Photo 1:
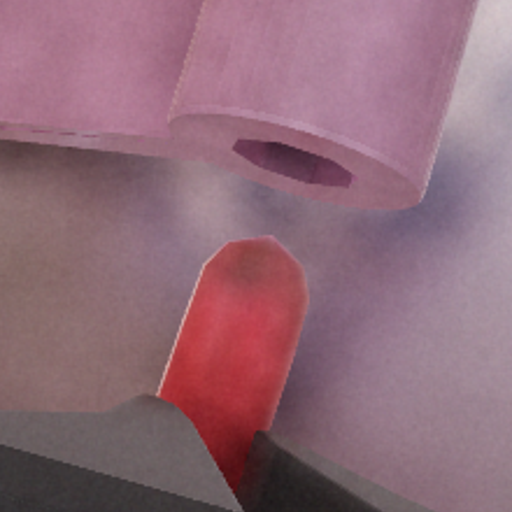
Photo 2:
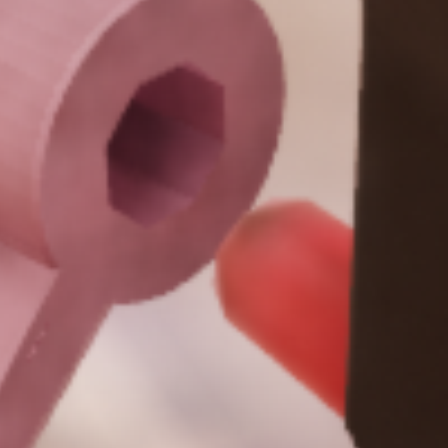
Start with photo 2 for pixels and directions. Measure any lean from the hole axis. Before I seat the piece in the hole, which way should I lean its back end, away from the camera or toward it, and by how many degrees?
Toward the camera, by 10 degrees.
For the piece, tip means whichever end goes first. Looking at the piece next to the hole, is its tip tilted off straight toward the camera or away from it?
Its tip is tilted off toward the camera.
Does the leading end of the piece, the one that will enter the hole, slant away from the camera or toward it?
toward
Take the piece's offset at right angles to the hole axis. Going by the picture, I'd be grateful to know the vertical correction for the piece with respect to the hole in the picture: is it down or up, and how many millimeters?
Up, 2.9 mm
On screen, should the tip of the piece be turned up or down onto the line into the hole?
down
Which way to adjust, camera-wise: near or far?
Near.
